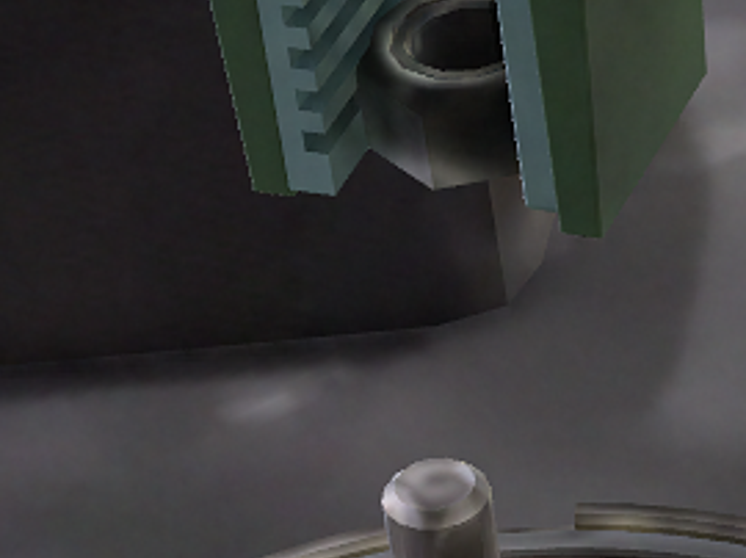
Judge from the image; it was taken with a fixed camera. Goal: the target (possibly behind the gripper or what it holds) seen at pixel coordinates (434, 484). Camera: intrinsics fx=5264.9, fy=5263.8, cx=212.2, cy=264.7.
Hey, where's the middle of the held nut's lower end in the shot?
(479, 120)
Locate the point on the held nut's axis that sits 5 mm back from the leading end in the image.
(471, 69)
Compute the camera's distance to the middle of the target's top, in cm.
44.3 cm
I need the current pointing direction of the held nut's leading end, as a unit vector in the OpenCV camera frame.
[0.15, 0.80, 0.58]
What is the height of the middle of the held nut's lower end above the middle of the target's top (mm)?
34
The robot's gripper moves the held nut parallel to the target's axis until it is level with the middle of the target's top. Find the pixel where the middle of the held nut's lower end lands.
(524, 445)
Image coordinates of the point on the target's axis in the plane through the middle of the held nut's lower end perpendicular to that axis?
(384, 159)
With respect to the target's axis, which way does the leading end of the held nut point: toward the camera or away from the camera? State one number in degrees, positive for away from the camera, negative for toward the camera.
-0.8
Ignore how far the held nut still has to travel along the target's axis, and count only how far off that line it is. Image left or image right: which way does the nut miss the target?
Image right
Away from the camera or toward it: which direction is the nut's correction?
Toward the camera.
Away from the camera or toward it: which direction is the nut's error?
Away from the camera.
